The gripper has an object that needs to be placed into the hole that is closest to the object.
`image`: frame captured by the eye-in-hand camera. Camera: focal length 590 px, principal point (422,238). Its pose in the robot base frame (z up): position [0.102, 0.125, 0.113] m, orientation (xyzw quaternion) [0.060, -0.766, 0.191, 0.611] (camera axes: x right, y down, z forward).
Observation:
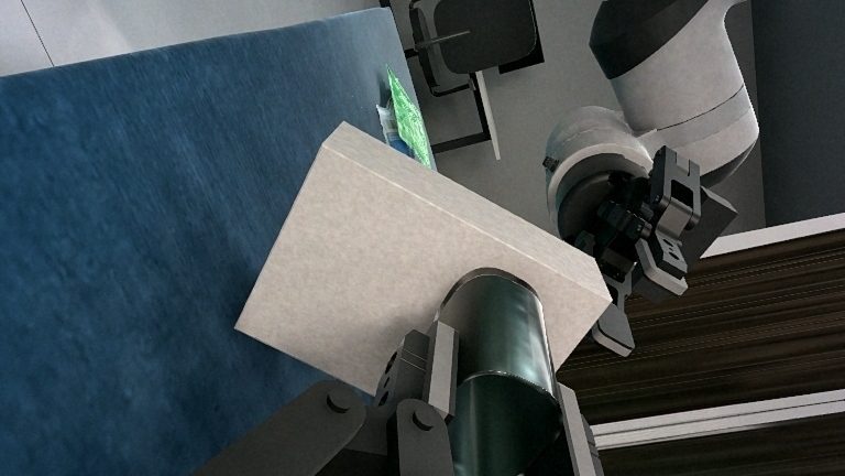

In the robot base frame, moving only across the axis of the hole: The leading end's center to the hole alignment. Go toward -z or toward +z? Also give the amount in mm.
-z, 1.3 mm

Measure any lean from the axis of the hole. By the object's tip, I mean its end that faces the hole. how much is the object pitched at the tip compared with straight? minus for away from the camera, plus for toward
+2°

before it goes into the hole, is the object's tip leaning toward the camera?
yes

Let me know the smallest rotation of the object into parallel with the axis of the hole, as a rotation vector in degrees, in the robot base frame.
[1, -1, -1]

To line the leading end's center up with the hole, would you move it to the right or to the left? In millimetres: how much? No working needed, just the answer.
Left, 0.3 mm

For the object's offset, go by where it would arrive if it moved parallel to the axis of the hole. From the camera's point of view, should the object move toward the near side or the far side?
Toward the far side.

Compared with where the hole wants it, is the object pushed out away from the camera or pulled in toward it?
Pulled in

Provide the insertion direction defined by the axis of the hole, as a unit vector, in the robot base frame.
[-0.73, -0.69, 0.00]
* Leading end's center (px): (487,324)
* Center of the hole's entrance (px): (485,318)
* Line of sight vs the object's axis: 33°
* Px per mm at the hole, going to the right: 2.9
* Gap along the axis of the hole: 11.4 mm
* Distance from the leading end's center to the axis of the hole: 4.7 mm
